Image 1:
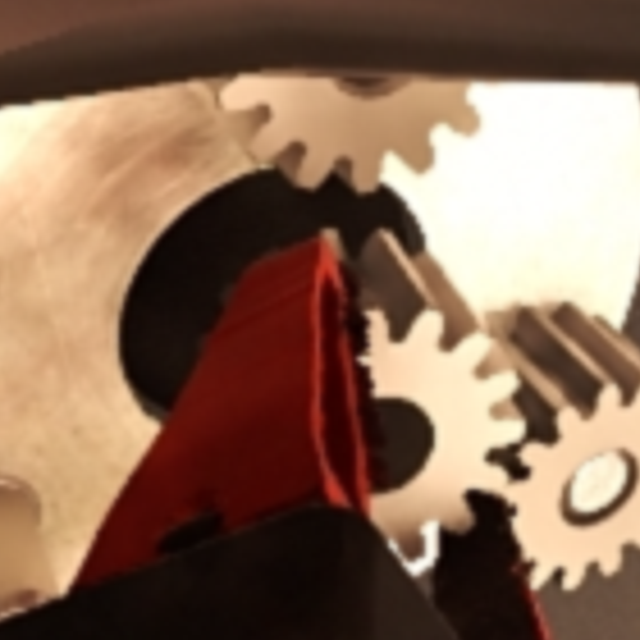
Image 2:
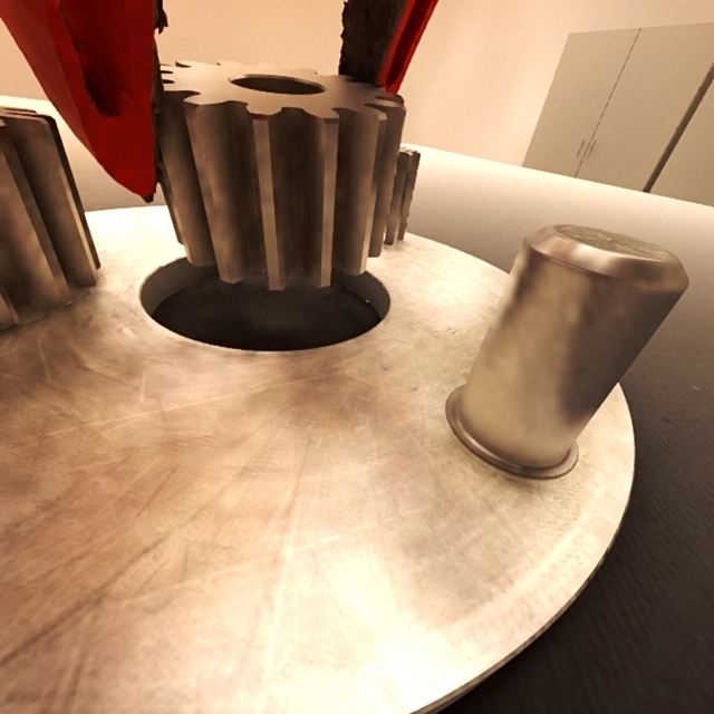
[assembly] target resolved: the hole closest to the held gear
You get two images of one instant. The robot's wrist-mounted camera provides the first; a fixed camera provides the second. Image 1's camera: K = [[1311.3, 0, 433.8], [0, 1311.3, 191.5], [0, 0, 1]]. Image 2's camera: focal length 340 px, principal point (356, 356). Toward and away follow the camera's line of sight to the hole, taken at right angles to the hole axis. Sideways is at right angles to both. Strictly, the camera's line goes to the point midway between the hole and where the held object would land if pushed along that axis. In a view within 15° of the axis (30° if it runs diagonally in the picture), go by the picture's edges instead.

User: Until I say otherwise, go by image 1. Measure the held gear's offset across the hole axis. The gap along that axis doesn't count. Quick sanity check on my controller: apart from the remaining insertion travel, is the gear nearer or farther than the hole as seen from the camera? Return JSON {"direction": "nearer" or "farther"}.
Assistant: {"direction": "farther"}

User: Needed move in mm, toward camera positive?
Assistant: 5.2 mm

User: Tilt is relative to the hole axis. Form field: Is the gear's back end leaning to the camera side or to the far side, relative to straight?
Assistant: The back end leans 9.3° to the camera side.

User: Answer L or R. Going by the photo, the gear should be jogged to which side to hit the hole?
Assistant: L

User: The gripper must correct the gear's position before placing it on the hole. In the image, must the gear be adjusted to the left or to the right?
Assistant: To the left

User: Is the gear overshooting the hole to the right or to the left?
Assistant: right

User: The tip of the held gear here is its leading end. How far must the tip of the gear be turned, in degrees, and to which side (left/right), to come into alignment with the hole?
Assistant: 6.3 degrees, left

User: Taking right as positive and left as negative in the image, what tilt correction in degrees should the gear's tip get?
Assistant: -6.3°

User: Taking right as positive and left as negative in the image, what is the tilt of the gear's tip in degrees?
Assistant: 6.3°
